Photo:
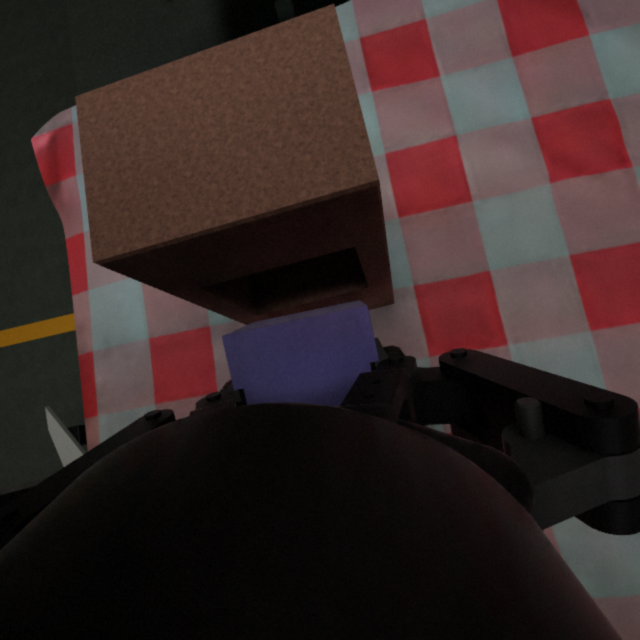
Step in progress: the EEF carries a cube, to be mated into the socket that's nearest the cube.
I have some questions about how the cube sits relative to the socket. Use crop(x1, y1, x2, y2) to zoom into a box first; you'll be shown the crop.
crop(150, 150, 500, 500)
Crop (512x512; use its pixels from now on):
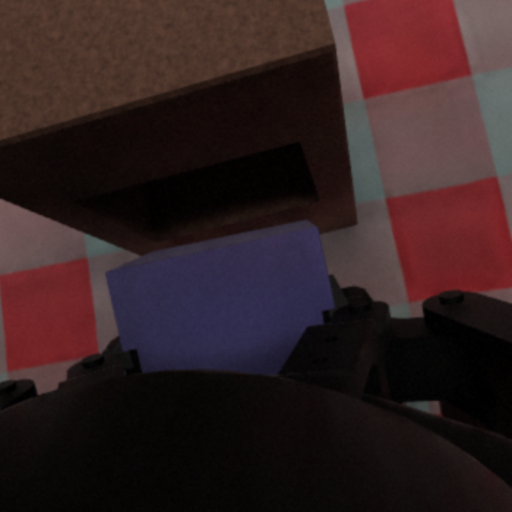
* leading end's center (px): (220, 240)
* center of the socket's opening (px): (214, 201)
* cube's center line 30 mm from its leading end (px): (243, 347)
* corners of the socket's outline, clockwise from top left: (73, 201), (299, 141), (320, 200), (155, 242)
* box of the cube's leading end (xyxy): [103, 218, 317, 269]
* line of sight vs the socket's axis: 74 deg
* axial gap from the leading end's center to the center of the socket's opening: 10.0 mm
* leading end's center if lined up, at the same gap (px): (221, 236)
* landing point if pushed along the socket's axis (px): (213, 205)

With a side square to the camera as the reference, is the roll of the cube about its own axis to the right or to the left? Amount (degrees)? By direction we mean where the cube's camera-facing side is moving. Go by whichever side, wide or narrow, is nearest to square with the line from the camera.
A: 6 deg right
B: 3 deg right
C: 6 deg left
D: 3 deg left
C

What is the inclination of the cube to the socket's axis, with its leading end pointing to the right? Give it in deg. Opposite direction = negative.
-1

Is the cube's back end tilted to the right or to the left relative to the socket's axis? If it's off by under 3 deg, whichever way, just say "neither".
neither

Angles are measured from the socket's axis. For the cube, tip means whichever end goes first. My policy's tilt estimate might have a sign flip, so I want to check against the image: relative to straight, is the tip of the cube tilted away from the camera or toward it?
The tip is tilted toward the camera.

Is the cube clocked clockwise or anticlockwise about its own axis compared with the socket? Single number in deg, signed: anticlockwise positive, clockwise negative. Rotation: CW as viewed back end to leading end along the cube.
-5
